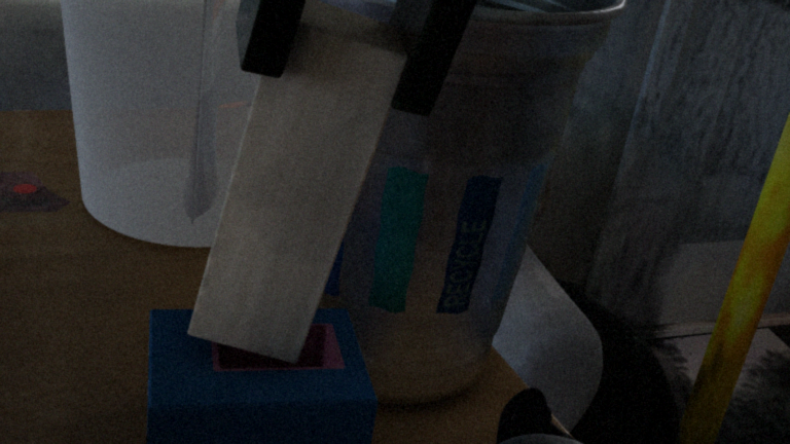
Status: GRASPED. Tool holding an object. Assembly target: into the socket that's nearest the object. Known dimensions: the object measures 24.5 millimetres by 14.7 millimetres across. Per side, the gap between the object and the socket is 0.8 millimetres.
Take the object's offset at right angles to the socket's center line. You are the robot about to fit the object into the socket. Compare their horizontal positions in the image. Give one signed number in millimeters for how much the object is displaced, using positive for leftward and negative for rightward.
+7 mm
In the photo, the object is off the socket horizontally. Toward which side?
The left side
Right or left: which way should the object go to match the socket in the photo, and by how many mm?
Right, 7 mm
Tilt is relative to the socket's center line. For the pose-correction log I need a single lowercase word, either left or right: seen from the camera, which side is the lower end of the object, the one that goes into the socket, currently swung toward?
left
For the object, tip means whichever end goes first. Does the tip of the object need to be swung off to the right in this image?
Yes.
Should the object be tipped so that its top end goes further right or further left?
left
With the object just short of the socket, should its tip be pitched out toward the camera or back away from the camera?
Out toward the camera
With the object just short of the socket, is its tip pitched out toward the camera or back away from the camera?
Back away from the camera
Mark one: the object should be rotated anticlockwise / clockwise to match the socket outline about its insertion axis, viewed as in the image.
anticlockwise
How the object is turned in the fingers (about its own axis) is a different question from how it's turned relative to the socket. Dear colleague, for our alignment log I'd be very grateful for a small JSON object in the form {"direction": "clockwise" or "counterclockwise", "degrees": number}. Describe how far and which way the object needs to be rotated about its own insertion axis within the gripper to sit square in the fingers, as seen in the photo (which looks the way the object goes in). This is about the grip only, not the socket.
{"direction": "counterclockwise", "degrees": 12}
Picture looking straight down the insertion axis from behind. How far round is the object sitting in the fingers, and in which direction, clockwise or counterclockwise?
12° clockwise
